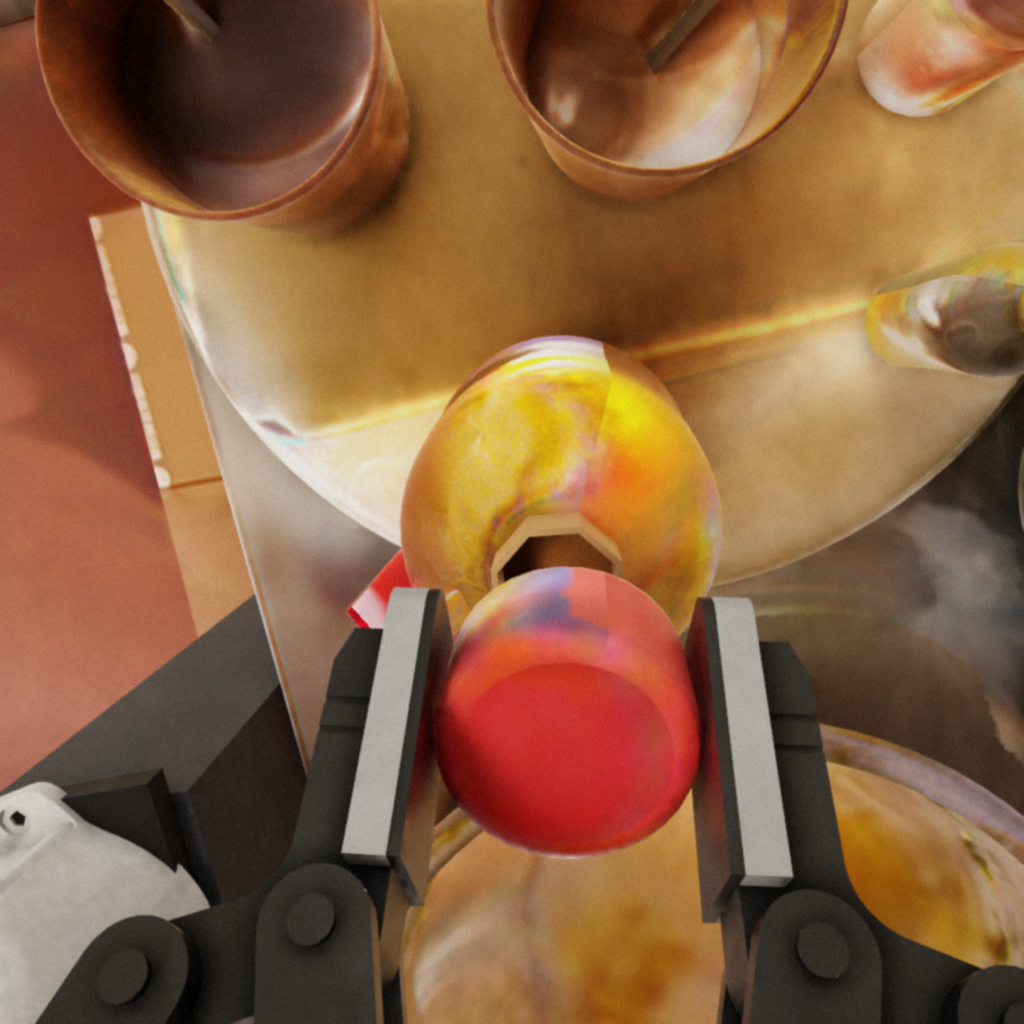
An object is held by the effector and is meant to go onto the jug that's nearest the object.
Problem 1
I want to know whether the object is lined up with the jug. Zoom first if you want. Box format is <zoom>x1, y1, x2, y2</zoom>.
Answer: <zoom>300, 490, 760, 950</zoom>
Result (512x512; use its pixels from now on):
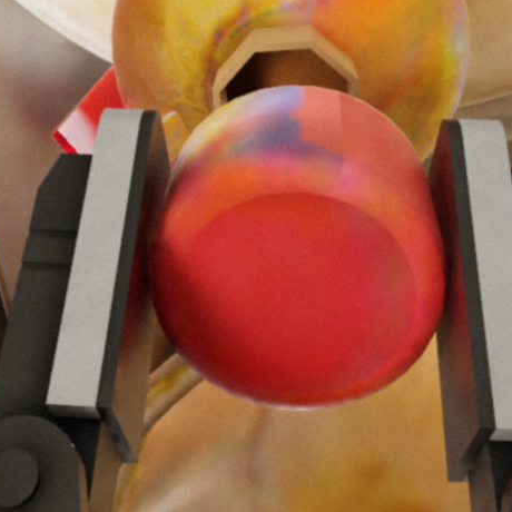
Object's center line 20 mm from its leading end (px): (296, 287)
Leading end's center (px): (297, 201)
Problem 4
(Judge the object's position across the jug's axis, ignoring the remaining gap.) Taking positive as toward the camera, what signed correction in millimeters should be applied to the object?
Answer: -2.4 mm
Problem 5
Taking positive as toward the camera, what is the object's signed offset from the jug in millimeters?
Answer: +2.4 mm
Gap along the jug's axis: 50.8 mm
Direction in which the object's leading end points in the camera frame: [0.07, -0.33, 0.94]
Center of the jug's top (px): (287, 114)
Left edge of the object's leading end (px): (169, 199)
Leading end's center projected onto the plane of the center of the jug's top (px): (295, 103)
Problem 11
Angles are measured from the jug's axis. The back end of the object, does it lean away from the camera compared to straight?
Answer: Yes
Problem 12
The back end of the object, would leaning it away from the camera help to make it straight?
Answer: No
